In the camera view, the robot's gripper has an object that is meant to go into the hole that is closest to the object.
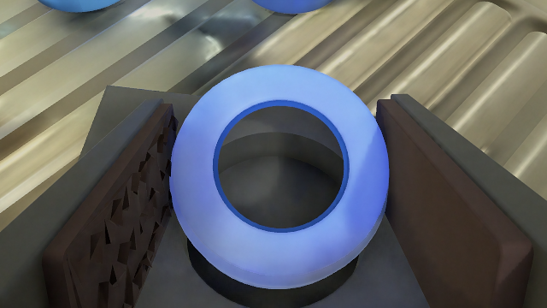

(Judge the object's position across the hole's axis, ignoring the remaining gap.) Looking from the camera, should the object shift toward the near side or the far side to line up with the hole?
Near side
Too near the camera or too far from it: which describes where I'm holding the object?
Too far from it.
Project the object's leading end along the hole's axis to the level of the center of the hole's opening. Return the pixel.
[277, 202]
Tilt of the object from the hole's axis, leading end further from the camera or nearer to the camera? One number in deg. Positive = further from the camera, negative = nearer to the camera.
15
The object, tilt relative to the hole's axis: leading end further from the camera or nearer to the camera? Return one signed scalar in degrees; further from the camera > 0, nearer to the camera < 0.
15
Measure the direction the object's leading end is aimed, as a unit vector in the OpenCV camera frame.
[-0.02, 0.26, 0.97]
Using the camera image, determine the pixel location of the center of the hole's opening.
[274, 212]
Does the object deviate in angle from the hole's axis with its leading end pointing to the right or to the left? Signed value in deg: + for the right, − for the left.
-1
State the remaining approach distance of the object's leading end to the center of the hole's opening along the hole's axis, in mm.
9 mm
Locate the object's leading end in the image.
[278, 186]
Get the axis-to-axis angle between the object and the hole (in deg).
15
